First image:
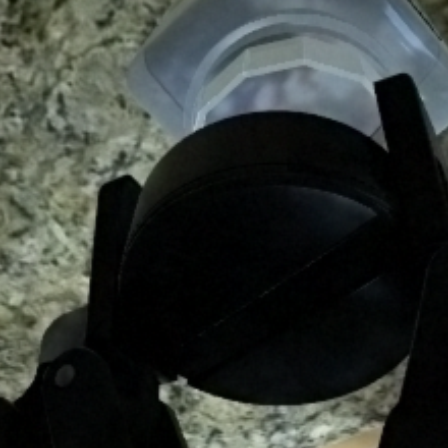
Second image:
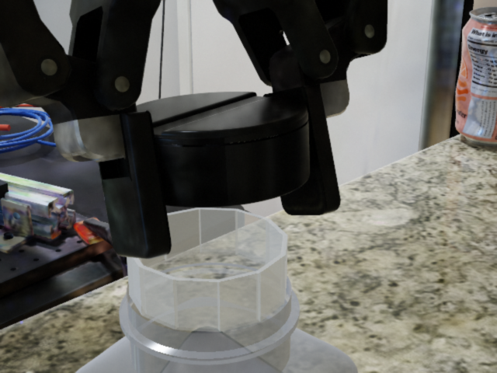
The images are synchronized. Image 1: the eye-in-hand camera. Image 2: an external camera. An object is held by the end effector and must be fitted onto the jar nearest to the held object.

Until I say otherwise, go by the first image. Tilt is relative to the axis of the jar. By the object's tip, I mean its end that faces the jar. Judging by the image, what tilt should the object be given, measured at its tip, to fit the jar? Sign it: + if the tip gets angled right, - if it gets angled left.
2°
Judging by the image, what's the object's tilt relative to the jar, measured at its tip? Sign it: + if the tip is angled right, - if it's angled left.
-2°
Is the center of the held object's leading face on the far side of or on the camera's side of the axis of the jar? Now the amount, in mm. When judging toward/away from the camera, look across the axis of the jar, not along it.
4.7 mm to the far side
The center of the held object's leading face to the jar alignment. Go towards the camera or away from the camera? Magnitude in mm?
4.7 mm towards
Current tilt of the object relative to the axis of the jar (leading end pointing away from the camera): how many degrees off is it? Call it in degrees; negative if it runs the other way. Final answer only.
-7
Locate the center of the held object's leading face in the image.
(277, 234)
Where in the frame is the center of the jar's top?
(299, 169)
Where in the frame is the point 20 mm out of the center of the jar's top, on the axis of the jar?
(299, 220)
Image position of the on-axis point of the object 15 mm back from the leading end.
(277, 289)
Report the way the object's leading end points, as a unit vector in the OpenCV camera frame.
[0.10, -0.61, 0.78]
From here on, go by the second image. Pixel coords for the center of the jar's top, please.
(207, 241)
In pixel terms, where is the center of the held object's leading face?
(217, 178)
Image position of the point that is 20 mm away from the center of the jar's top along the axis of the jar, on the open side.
(206, 177)
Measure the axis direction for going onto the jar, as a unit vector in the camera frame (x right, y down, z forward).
[0.00, 0.92, 0.40]
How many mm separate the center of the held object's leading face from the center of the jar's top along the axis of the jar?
17.5 mm
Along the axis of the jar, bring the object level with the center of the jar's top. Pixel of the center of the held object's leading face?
(218, 232)
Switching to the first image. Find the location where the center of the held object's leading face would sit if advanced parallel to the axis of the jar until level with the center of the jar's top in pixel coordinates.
(280, 189)
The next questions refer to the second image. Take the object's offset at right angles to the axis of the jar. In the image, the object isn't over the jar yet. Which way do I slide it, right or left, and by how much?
Left, 3.2 mm
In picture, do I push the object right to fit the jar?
No
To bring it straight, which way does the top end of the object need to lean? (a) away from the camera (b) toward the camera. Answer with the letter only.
b
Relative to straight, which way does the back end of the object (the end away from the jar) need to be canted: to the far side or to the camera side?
Camera side
